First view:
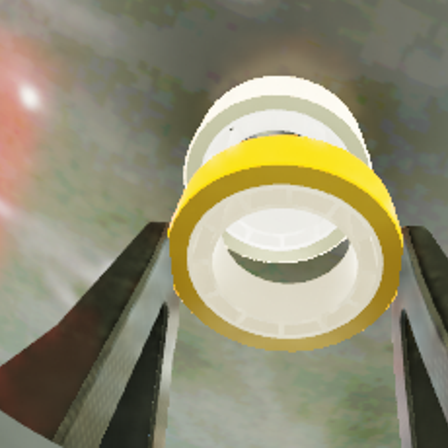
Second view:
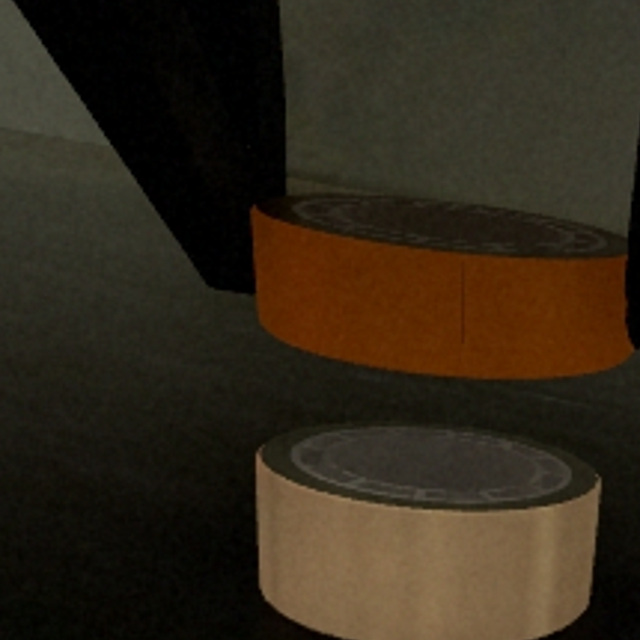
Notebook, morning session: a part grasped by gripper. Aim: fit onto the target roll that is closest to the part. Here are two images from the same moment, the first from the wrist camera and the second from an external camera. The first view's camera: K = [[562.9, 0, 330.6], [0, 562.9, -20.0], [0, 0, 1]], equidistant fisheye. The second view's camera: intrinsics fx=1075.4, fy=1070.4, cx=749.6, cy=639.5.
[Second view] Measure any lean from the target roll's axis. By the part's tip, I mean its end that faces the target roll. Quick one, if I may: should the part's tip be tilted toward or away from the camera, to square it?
Toward
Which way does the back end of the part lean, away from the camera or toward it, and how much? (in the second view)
Toward the camera, 4 degrees.
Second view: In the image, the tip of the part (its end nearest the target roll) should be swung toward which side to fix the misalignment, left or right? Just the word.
left
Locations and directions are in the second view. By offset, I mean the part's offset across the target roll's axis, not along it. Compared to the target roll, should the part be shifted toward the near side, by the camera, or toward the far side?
Toward the far side, 4 mm.
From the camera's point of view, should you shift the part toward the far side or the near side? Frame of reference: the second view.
The far side
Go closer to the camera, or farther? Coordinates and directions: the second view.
Farther.
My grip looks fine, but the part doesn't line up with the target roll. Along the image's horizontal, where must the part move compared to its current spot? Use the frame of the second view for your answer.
To the left of it.
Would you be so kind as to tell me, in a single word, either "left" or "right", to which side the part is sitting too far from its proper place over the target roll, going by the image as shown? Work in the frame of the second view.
right
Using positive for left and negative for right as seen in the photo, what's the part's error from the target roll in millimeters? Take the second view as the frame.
-2 mm
